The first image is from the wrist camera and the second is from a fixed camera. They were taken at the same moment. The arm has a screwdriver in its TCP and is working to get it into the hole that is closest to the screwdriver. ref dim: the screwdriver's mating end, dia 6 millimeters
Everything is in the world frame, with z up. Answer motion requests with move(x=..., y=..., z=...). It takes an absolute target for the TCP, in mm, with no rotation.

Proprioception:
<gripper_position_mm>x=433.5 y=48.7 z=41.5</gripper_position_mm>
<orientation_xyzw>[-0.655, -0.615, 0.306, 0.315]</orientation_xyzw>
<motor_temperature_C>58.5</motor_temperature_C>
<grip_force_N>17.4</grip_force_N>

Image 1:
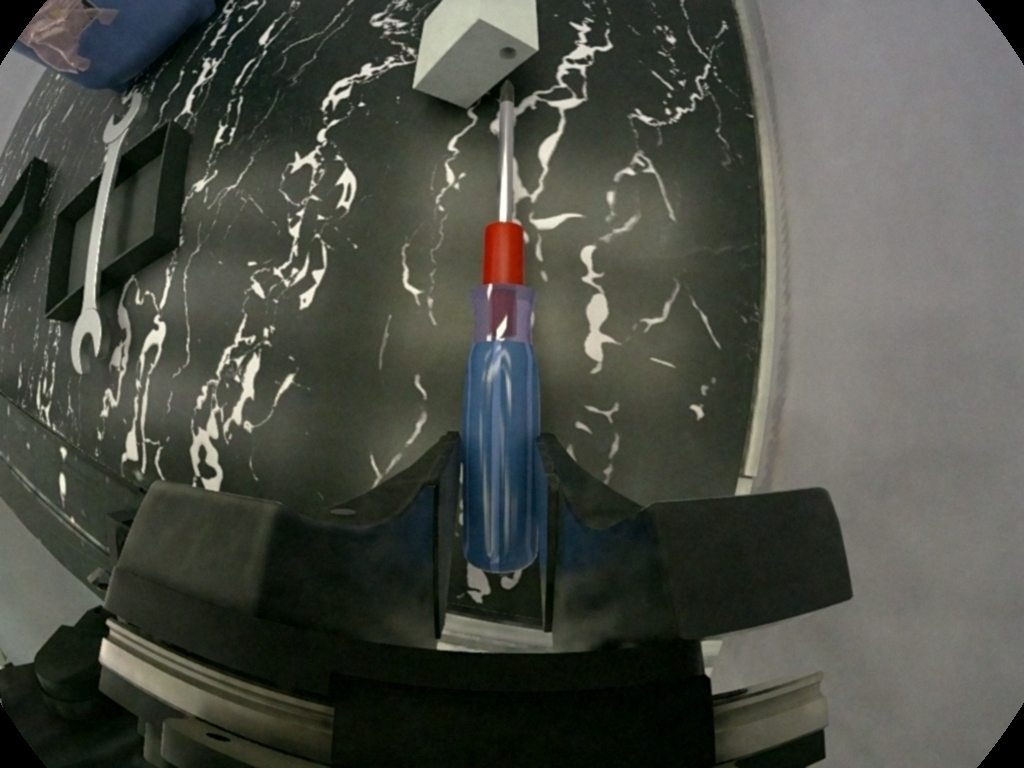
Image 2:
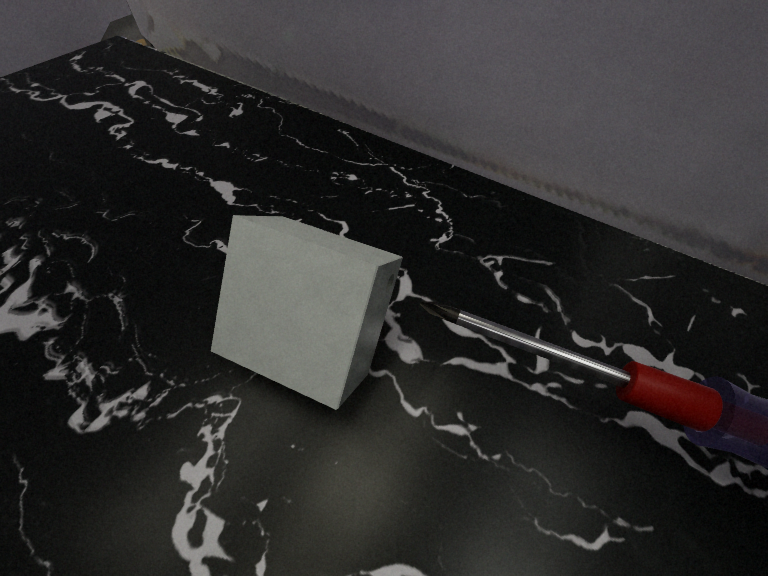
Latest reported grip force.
17.4 N
